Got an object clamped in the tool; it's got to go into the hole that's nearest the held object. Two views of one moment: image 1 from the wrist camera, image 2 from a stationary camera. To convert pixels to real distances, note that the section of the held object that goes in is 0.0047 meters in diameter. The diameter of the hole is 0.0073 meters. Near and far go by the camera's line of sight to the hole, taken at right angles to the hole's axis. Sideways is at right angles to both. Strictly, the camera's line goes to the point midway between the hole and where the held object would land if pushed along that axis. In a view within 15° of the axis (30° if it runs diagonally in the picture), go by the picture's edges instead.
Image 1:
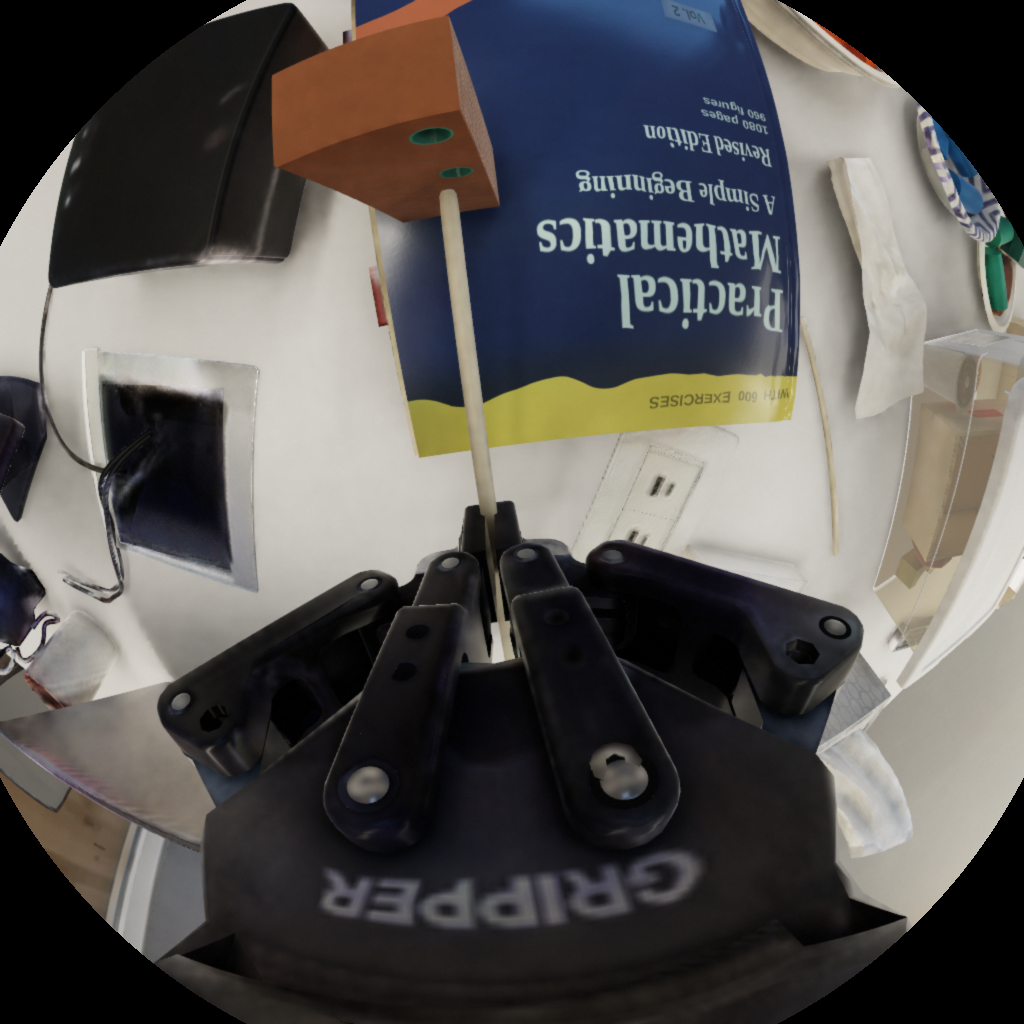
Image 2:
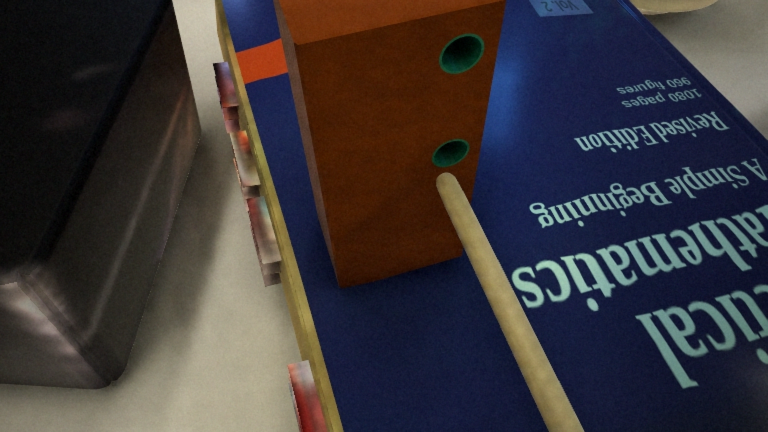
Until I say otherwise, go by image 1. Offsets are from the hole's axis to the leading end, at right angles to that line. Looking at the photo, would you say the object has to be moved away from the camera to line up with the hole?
No
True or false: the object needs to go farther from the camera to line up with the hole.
False
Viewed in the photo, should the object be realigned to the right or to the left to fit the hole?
Right
